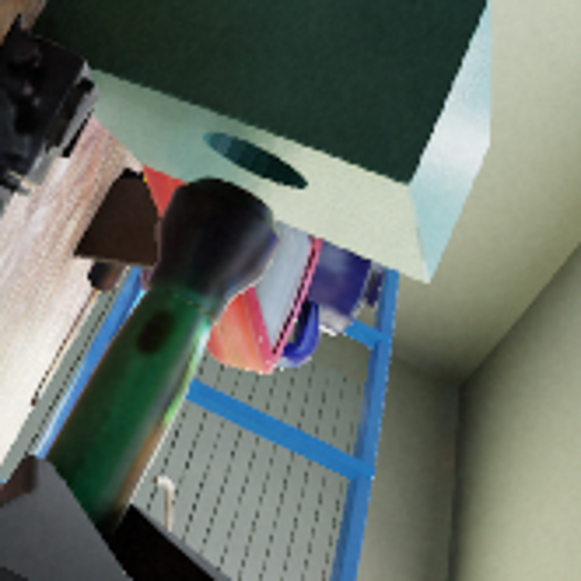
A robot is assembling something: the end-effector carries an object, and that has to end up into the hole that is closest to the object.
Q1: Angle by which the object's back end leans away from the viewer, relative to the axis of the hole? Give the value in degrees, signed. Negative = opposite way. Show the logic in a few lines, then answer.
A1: If it were straight, the object would be seen about 79° from end-on
It's seen about 74° from end-on
Its back end leans 79 - 74 = 5° toward the viewer, so its leading end points away from the viewer
=> -5

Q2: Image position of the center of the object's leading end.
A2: x=237, y=198

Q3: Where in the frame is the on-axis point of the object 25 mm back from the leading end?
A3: x=165, y=334

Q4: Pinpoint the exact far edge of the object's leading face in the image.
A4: x=231, y=210

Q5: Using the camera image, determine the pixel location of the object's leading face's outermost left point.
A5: x=194, y=176

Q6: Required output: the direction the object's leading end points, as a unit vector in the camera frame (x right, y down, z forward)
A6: [0.47, -0.87, 0.17]

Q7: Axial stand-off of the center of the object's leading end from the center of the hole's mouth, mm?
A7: 10.1 mm

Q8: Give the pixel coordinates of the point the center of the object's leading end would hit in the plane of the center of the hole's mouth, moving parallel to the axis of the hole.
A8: x=263, y=144

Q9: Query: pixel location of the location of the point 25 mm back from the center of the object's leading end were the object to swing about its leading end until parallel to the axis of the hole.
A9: x=168, y=336
